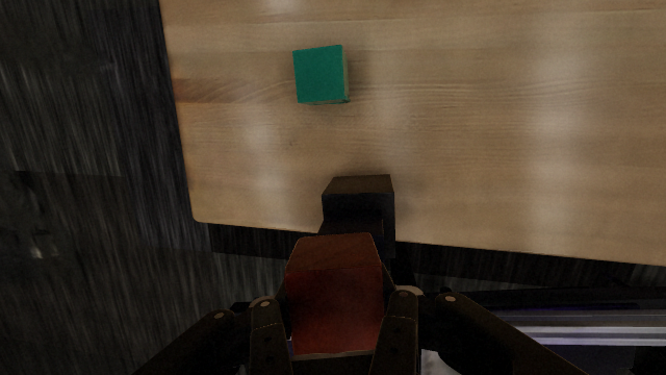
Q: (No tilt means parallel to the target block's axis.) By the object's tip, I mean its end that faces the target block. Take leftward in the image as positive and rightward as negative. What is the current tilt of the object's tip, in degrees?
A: 6.6°

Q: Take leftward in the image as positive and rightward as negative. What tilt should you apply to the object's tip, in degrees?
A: -6.6°

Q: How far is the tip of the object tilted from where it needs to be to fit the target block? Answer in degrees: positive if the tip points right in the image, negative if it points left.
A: -6.6°

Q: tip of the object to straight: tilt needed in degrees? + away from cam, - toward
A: -9.2°

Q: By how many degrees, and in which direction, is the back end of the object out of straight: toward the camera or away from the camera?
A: 9.2°, toward the camera

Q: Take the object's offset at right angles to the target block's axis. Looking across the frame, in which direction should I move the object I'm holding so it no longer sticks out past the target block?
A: To the right.

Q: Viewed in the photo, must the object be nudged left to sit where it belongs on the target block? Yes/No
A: No

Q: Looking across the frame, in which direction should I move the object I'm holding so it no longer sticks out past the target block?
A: To the right.

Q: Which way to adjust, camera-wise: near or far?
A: Far.

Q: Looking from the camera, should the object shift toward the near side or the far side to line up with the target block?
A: Far side

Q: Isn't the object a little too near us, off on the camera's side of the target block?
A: Yes
